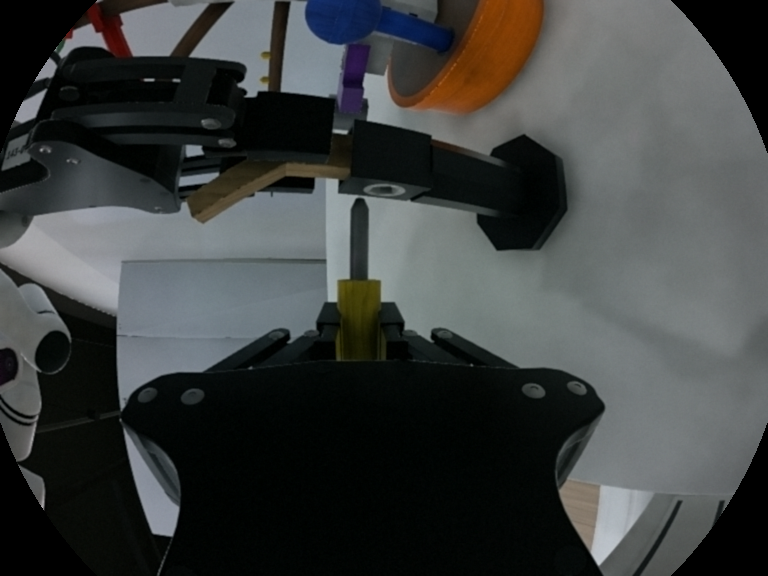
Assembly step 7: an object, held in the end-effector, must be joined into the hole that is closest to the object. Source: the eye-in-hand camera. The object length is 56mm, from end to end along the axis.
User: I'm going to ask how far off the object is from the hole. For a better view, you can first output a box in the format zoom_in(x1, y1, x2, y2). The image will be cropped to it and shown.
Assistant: zoom_in(280, 130, 420, 270)
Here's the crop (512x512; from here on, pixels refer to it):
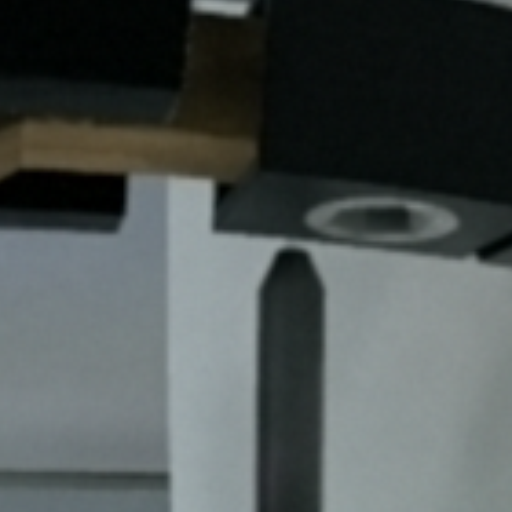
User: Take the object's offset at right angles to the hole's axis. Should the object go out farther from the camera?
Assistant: No
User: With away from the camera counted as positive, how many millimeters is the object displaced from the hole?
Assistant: 3 mm
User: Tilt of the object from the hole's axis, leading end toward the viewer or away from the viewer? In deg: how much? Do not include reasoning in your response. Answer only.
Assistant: toward, 1 deg
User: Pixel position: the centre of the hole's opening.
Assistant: (381, 221)
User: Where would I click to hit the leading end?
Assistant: (292, 249)
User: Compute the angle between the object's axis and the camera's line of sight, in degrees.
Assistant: 76 deg
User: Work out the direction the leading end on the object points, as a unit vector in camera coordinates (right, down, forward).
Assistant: [0.01, -1.00, -0.08]
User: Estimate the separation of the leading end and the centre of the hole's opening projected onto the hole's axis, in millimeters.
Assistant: 2 mm
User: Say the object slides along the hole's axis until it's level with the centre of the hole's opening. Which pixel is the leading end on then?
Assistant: (293, 227)
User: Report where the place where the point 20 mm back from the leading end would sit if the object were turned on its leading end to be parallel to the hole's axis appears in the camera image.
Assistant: (285, 459)
